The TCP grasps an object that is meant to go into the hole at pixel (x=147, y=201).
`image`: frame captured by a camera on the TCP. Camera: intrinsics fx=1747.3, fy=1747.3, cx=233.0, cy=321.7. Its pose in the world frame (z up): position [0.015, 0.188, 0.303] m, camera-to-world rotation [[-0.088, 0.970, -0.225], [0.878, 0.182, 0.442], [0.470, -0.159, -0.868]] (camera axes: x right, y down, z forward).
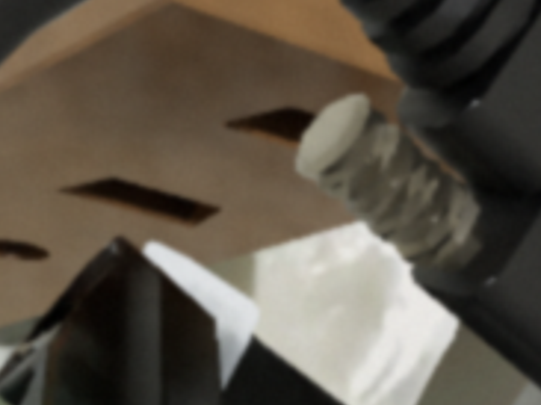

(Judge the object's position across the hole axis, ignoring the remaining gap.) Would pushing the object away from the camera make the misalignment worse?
No

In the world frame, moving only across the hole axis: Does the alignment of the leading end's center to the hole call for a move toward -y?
Yes

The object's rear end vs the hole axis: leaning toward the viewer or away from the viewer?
Toward

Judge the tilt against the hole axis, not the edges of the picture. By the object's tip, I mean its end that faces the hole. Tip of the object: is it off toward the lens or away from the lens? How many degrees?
Away from the lens, 2°

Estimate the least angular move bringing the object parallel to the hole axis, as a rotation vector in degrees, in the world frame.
[0, -6, 18]

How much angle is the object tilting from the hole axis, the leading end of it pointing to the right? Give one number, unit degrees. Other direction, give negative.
+19

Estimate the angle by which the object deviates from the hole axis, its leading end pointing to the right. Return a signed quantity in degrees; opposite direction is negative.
+19

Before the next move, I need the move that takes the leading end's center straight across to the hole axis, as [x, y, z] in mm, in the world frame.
[0.0, -3.3, -14.1]
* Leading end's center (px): (214, 271)
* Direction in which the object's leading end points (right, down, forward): [0.41, -0.87, 0.26]
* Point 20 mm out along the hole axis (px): (130, 357)

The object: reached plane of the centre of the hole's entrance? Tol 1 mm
No
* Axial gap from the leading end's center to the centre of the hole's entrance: 11.1 mm
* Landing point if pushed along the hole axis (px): (222, 181)
